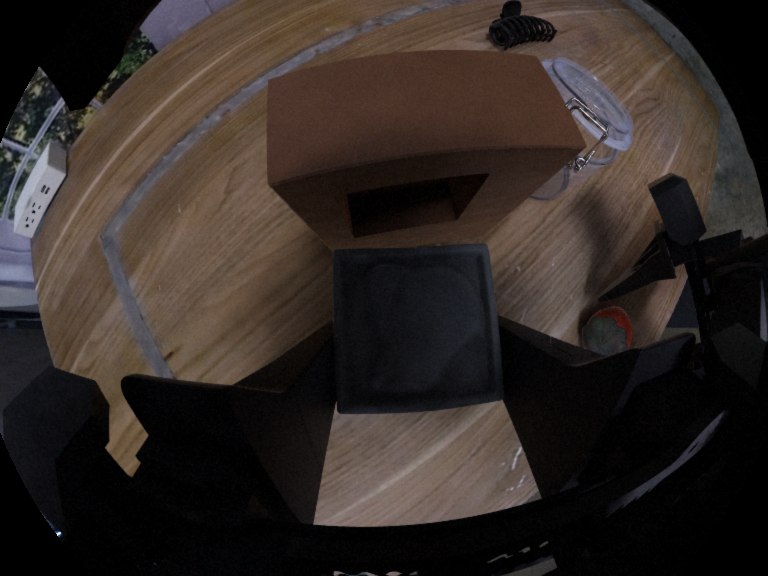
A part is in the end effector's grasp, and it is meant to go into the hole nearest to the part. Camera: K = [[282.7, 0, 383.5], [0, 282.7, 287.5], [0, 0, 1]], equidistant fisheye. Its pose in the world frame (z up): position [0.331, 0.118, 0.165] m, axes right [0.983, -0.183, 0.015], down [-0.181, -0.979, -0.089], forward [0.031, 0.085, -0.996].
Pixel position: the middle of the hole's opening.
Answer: (410, 210)
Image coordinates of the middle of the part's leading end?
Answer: (407, 268)
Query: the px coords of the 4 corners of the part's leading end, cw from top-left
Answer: (332, 247), (488, 241), (455, 282), (352, 287)
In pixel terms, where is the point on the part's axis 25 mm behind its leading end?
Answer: (411, 326)
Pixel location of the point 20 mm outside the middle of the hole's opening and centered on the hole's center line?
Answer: (419, 254)
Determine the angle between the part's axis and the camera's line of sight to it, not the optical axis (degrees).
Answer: 72
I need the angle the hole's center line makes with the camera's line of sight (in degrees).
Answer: 71
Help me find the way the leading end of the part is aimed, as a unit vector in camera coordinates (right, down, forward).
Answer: [-0.05, -0.97, 0.25]
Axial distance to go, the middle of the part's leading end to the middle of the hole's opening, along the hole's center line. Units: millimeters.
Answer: 24 mm
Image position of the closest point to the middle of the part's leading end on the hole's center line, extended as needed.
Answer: (421, 263)
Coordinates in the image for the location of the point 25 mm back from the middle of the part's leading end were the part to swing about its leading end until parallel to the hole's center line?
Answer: (418, 325)
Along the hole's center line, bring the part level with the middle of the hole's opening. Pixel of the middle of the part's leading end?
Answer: (396, 216)
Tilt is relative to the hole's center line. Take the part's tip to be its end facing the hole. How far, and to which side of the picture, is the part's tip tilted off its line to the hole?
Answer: 6° to the right
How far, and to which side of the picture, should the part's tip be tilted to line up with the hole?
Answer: 6° to the left
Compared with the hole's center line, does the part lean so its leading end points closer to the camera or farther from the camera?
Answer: farther
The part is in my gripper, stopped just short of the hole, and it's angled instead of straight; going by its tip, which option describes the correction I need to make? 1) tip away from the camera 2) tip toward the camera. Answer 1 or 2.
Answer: 2
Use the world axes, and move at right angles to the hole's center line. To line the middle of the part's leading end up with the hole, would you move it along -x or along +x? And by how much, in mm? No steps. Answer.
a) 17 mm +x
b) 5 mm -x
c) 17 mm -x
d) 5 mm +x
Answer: d
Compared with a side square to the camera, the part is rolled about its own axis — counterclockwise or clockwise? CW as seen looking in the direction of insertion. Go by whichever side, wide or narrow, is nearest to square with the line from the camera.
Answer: clockwise
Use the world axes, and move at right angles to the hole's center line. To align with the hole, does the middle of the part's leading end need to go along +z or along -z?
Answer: +z
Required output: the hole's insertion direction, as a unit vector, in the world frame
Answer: [0.00, 1.00, 0.00]
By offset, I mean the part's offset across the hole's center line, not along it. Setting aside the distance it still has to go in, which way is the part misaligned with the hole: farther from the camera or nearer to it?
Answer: Farther
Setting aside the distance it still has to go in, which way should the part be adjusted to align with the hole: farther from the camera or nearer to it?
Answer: Nearer
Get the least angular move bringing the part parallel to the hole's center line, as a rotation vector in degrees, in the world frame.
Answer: [9, 0, 8]
